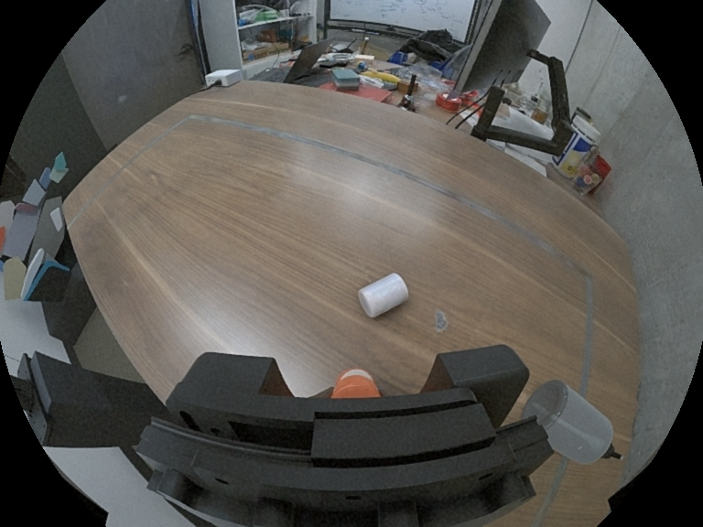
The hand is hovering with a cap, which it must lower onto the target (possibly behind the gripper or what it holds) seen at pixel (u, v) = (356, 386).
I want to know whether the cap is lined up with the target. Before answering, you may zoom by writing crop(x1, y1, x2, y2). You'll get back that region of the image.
crop(300, 330, 410, 440)
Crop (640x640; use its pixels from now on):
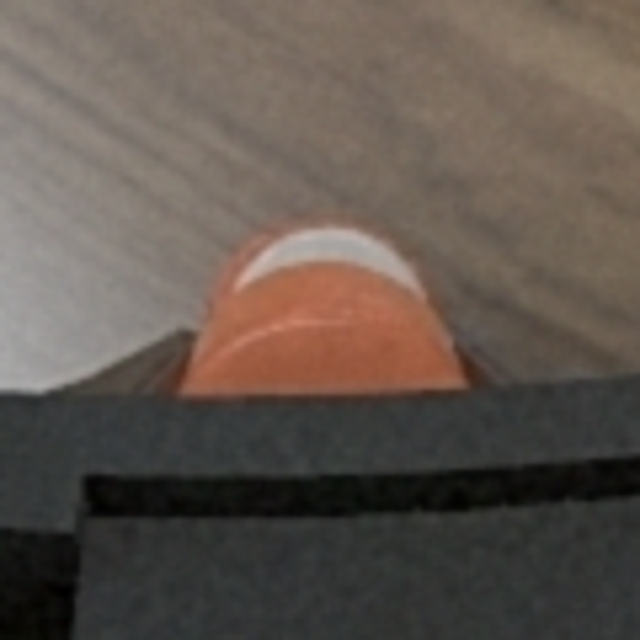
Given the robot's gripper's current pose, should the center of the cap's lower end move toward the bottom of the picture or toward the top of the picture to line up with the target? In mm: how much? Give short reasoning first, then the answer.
Leading end at (324,387), target at (329,326)
Gap along the axis ≈ 12.0 mm
Pushed straight on, it lands at (317,385)
Its miss has a component of 58.9 px toward the bottom of the picture
Scale that way ≈ 8.74 px/mm
Offset = 58.9 / 8.74 = 6.7 mm
Answer: Up, 6.7 mm
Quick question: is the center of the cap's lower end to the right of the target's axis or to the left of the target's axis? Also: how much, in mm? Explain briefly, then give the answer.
Leading end at (324,387), target at (329,326)
Gap along the axis ≈ 12.0 mm
Pushed straight on, it lands at (317,385)
Its miss has a component of 12.7 px to the left
Scale that way ≈ 9.12 px/mm
Offset = 12.7 / 9.12 = 1.4 mm
Answer: Left, 1.4 mm
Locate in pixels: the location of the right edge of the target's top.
(432,324)
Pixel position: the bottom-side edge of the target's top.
(329,425)
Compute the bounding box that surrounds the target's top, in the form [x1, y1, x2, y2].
[226, 227, 431, 424]
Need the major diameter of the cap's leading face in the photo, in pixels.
269 px
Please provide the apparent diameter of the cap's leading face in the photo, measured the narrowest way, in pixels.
247 px
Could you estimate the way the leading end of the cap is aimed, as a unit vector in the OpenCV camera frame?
[0.02, 0.29, 0.96]
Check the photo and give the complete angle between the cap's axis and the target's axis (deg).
13 degrees
